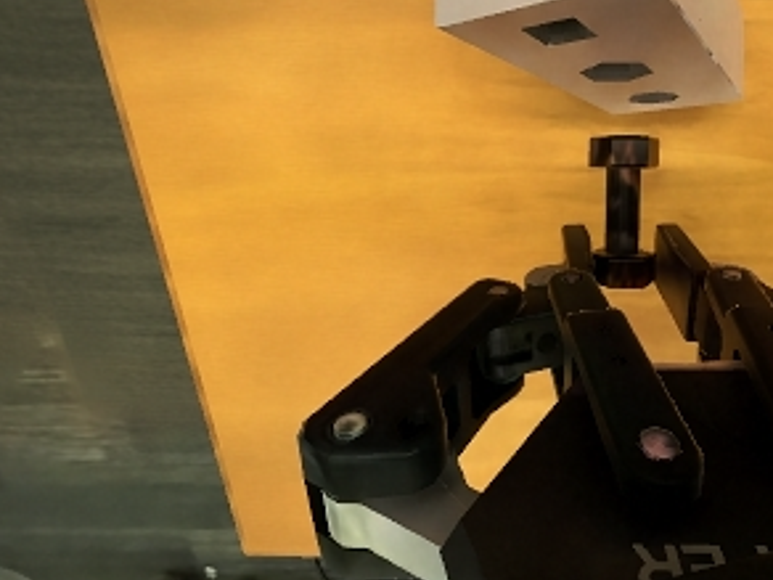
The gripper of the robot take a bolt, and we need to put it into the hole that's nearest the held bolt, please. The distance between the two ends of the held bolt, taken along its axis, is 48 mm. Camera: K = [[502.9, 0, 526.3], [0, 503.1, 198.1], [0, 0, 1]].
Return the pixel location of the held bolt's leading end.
(624, 135)
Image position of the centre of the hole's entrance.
(616, 72)
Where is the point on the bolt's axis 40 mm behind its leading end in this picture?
(621, 257)
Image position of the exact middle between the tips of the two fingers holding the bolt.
(618, 251)
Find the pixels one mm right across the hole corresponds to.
3.3
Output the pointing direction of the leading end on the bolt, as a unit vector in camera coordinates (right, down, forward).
[0.01, -1.00, -0.08]
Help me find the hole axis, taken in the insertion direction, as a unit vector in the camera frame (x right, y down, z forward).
[0.01, -1.00, 0.04]
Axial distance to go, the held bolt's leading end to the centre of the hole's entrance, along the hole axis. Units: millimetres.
18.7 mm
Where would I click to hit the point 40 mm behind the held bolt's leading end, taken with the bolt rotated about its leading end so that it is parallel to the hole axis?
(624, 259)
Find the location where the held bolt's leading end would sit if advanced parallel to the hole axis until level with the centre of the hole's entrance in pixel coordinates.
(624, 78)
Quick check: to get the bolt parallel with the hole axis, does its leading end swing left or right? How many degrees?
left, 1.4 deg
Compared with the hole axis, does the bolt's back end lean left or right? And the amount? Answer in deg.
left, 1.4 deg
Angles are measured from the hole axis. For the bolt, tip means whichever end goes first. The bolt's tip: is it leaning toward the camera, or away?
toward
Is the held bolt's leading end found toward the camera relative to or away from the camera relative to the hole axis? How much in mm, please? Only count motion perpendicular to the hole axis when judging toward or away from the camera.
Can't tell exactly from this view: somewhere between 1.0 mm away and 14.0 mm away. I'd look again from closer, or from another side.
